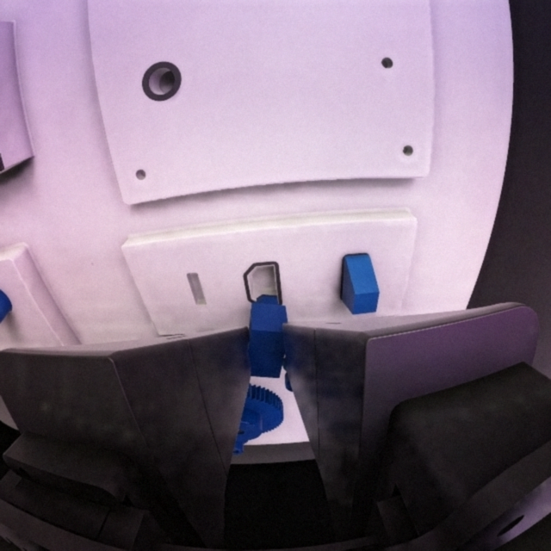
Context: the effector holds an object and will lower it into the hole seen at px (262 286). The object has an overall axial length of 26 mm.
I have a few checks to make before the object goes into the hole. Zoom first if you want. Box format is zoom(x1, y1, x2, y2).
zoom(170, 220, 330, 380)
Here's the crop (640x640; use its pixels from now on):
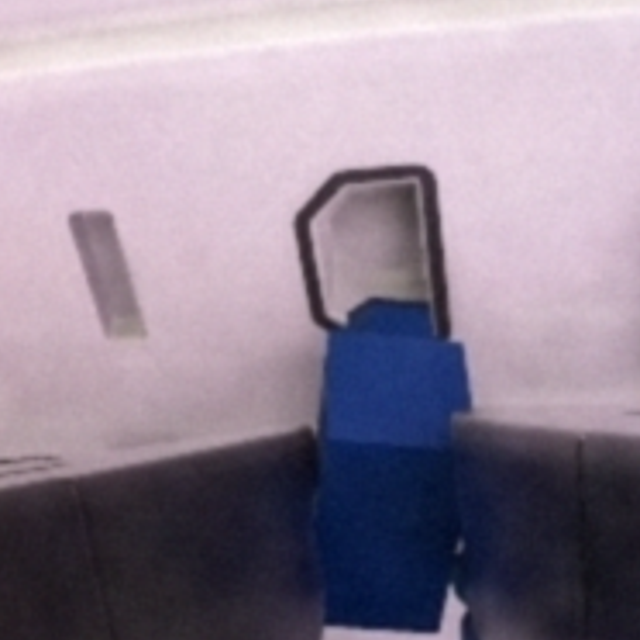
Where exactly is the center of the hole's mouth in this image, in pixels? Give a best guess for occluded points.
[372, 265]
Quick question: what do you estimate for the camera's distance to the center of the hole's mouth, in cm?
11.3 cm
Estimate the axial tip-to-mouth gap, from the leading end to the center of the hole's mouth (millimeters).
4.3 mm
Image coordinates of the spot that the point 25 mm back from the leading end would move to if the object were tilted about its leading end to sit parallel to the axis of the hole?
[380, 563]
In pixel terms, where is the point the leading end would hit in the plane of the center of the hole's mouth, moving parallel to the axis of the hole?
[380, 341]
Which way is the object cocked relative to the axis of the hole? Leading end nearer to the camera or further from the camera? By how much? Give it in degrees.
further, 8 degrees
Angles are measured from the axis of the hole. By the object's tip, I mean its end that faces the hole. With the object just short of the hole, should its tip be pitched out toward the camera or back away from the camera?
Out toward the camera
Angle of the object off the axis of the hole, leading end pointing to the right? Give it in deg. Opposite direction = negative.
-1
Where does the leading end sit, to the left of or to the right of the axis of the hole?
right
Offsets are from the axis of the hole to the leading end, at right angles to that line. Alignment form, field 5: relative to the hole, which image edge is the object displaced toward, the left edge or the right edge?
Right edge
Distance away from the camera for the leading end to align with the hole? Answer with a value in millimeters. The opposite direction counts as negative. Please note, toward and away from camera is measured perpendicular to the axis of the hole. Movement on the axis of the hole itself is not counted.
-9.9
